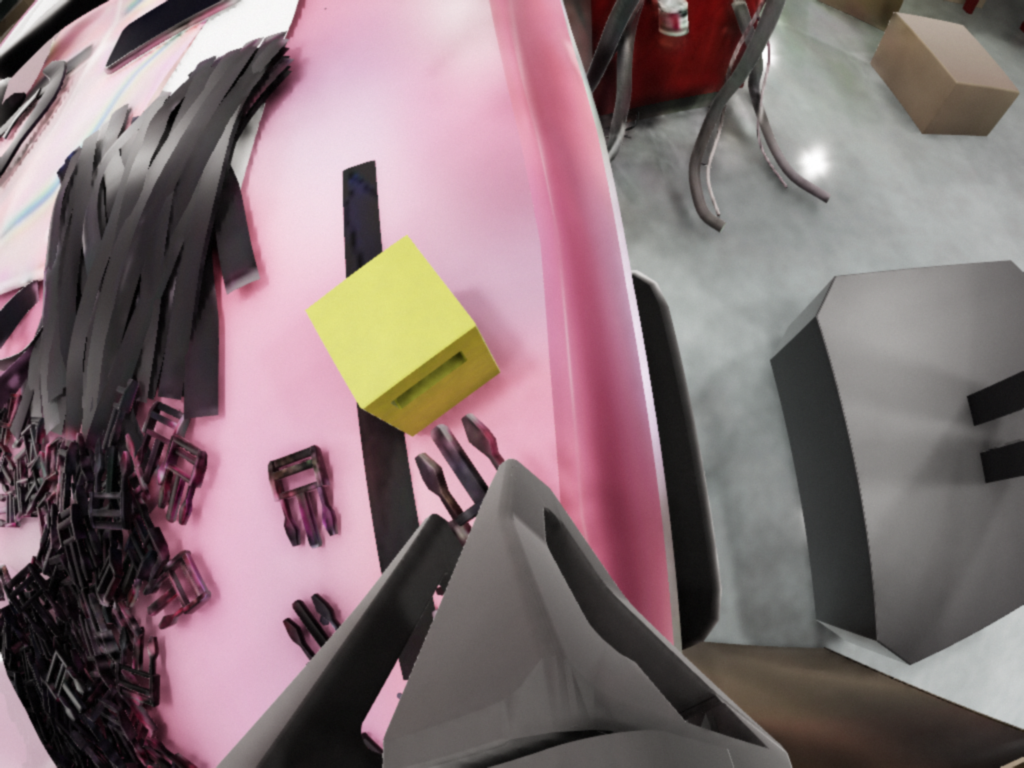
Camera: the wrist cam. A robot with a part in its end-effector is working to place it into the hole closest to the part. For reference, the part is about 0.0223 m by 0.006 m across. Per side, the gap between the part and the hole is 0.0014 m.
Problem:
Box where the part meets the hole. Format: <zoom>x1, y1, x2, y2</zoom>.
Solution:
<zoom>210, 290, 480, 560</zoom>
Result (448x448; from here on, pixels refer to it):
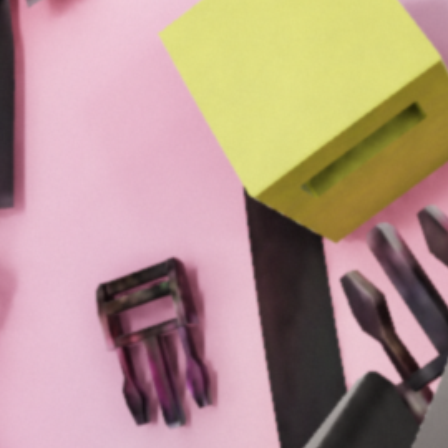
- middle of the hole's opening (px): (364, 151)
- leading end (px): (376, 228)
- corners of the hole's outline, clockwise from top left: (298, 187), (416, 100), (427, 116), (316, 198)
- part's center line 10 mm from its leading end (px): (413, 285)
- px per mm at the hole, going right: 5.7
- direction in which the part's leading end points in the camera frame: [-0.56, -0.79, 0.24]
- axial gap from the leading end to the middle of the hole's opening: 19 mm
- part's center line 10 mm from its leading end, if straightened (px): (414, 284)
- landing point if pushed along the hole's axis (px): (309, 127)

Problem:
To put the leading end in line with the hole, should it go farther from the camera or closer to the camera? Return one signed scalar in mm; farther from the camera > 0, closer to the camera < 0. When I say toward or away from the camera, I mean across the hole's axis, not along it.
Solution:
20

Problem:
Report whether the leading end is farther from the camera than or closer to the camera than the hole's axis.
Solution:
closer

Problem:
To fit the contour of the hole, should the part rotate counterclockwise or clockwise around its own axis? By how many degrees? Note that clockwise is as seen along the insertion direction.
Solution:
21 degrees clockwise

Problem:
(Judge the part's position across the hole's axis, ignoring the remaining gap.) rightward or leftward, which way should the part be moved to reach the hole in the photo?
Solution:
rightward

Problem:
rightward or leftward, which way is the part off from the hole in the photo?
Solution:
leftward

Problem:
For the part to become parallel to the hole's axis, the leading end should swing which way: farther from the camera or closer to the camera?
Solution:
farther

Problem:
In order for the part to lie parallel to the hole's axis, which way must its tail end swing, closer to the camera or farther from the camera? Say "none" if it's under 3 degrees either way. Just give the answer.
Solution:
closer

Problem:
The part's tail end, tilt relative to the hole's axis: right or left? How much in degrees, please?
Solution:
1 degree left

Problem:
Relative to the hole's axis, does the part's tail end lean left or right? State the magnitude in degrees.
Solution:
1 degree left
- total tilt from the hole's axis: 4 degrees
